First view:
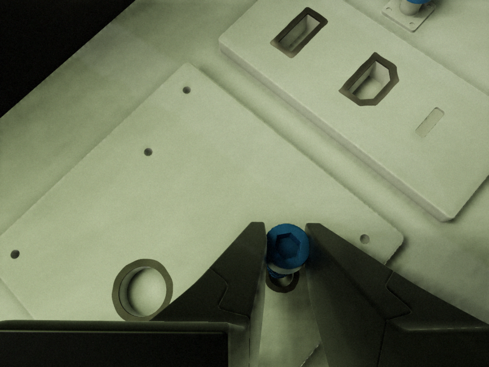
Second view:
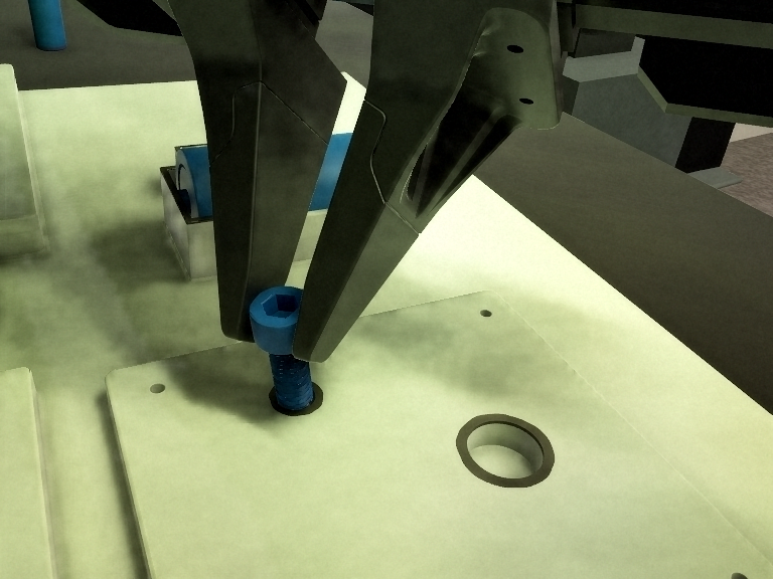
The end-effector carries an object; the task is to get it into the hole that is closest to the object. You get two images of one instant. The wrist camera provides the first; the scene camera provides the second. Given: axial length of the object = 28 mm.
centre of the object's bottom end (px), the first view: [278, 266]
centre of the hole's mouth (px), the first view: [281, 273]
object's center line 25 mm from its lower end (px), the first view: [286, 248]
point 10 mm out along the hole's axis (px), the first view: [282, 272]
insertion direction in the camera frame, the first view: [0.06, 0.28, 0.96]
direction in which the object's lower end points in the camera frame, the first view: [0.00, 0.41, 0.91]
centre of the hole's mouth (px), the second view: [296, 396]
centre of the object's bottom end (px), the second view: [295, 397]
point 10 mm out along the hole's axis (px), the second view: [297, 363]
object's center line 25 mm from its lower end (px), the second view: [282, 316]
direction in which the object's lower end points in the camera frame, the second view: [0.02, 0.76, 0.64]
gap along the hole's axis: 2.0 mm
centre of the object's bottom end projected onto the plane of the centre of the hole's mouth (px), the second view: [295, 404]
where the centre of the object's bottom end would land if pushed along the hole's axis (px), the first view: [278, 266]
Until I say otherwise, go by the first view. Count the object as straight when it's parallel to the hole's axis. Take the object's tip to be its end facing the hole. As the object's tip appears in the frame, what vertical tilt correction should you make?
Tip tilted up
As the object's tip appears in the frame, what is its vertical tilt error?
Tip tilted down
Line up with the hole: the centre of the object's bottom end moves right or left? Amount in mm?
right, 0.9 mm
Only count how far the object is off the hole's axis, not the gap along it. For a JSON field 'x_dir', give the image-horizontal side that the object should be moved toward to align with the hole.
right
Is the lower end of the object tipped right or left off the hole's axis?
left
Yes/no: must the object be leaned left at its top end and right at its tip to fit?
yes
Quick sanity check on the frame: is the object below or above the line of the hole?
Above
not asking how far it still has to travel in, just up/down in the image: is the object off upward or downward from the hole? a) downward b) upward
b
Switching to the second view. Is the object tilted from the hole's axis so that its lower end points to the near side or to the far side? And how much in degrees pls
far side, 5°
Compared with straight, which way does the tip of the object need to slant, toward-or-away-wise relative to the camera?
Toward the camera
